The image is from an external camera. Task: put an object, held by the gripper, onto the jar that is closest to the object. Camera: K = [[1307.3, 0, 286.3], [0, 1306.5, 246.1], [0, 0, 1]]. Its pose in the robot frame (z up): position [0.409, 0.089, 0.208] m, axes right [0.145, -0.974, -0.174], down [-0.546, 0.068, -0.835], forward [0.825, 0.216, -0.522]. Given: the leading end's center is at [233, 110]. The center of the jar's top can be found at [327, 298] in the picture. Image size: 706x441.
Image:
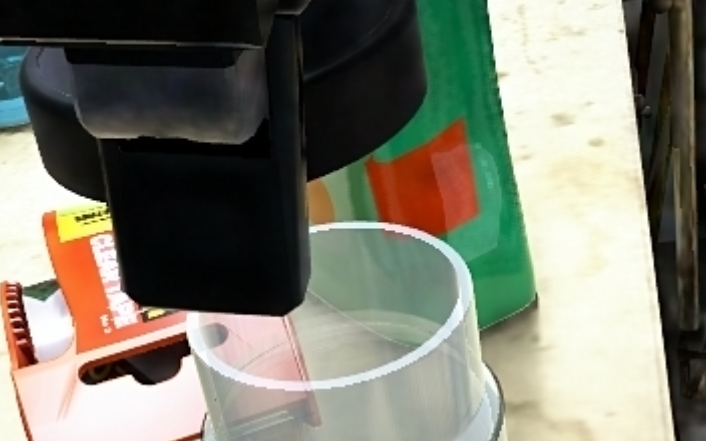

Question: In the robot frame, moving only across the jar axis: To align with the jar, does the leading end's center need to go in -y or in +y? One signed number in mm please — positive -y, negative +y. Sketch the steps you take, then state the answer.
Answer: Move right ≈ 7.4 mm, along [0.25, -0.97, 0.00]
Move away from the camera ≈ -1.5 mm, along [0.97, 0.25, 0.00]
y: 7.4 × -0.97 + -1.5 × 0.25 = -7.6 mm
So: 7.6
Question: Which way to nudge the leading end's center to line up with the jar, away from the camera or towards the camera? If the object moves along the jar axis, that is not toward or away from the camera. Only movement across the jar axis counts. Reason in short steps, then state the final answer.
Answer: Leading end at [233, 110], jar at [327, 298]
Gap along the axis ≈ 30.9 mm
Pushed straight on, it lands at [275, 303]
Its miss has a component of 6.1 px away from the camera
Scale that way ≈ 3.93 px/mm
Offset = 6.1 / 3.93 = 1.6 mm
So: towards
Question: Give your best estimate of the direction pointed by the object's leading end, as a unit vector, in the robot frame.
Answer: [-0.02, 0.00, -1.00]
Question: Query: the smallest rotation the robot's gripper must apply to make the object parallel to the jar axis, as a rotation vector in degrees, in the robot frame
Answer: [0, -1, 0]
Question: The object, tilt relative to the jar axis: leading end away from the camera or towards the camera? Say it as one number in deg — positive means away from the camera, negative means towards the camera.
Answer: -1
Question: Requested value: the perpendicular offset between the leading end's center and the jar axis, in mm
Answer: 7.5 mm
